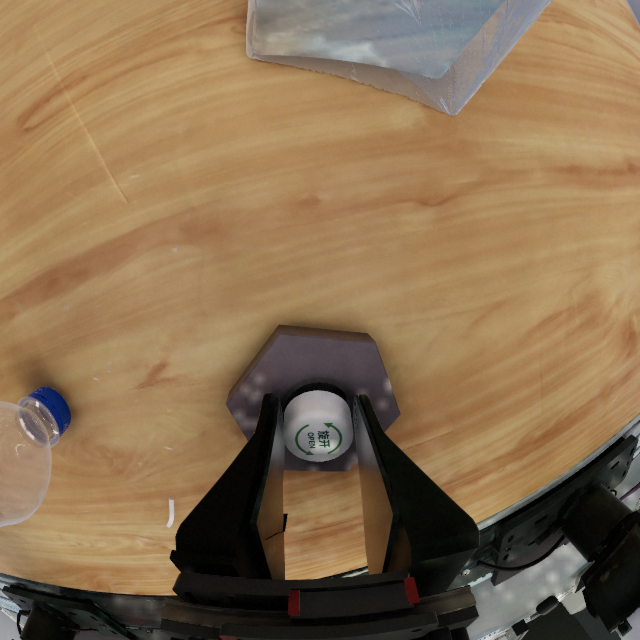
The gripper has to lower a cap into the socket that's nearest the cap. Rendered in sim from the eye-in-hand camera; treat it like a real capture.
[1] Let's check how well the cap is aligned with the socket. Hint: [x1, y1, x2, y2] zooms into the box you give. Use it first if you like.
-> [260, 340, 390, 470]
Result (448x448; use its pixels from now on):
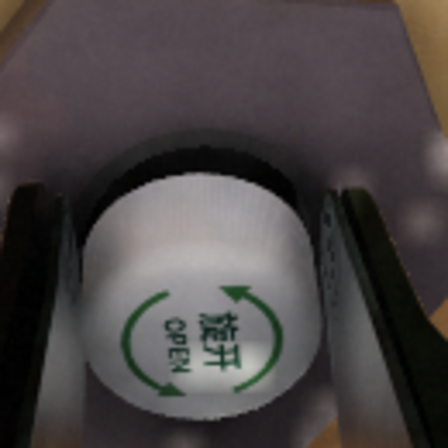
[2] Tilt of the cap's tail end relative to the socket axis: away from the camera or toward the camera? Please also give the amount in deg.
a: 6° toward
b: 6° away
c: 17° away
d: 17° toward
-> b
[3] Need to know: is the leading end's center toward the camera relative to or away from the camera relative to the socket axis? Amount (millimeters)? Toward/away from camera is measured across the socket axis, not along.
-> toward, 0.3 mm
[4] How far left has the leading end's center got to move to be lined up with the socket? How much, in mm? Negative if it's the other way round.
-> -0.5
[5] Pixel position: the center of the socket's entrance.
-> (197, 249)
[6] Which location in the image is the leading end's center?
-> (198, 266)
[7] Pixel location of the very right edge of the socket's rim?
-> (309, 221)
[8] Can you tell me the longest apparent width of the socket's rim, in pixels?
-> 230 px
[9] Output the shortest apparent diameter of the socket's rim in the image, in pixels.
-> 194 px
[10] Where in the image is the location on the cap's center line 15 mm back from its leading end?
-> (202, 342)
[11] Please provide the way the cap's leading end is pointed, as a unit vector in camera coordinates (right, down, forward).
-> [-0.04, -0.38, 0.93]
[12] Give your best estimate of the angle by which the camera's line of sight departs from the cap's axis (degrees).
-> 39°
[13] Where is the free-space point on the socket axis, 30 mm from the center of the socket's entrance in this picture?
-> (232, 381)
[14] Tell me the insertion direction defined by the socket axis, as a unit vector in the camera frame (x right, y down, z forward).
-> [-0.14, -0.25, 0.96]
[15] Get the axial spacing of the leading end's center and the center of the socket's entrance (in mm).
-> 4.7 mm
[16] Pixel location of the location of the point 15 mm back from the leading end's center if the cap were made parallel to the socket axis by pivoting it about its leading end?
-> (214, 329)
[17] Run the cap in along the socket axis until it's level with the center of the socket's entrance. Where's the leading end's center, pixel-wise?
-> (193, 248)
